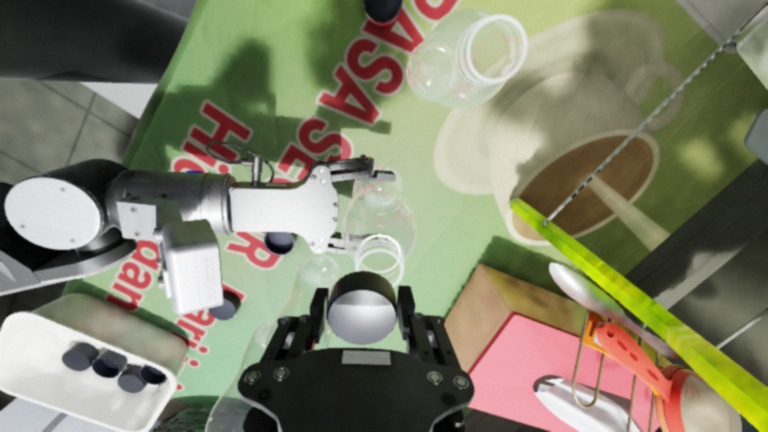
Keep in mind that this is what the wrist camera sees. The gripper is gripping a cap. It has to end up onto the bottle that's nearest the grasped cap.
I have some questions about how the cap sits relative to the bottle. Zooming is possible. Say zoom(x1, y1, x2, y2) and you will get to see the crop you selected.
zoom(310, 210, 450, 350)
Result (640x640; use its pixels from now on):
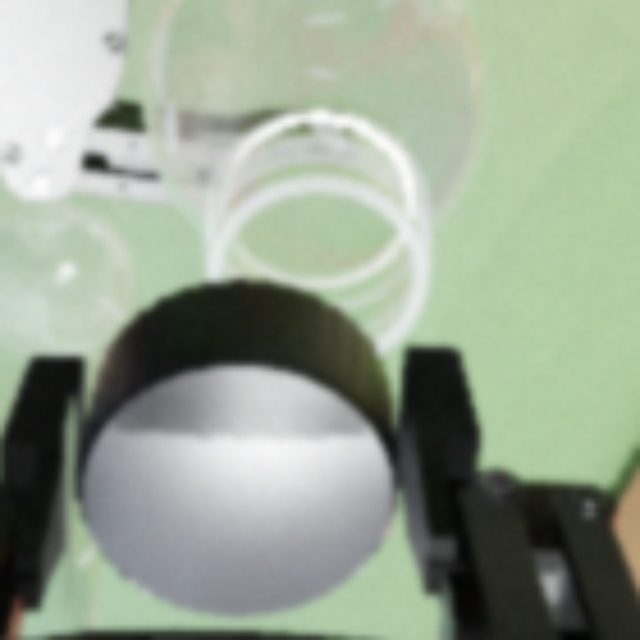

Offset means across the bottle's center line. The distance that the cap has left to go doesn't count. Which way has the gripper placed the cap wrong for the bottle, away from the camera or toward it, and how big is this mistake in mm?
Away from the camera, 5.4 mm.

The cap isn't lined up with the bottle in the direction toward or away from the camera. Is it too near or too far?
Too far
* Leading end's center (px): (242, 407)
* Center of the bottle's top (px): (318, 281)
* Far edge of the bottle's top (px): (315, 376)
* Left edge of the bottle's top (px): (205, 279)
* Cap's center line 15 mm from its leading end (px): (239, 481)
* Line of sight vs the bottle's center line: 31°
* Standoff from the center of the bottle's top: 23.9 mm
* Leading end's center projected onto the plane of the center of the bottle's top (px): (248, 311)
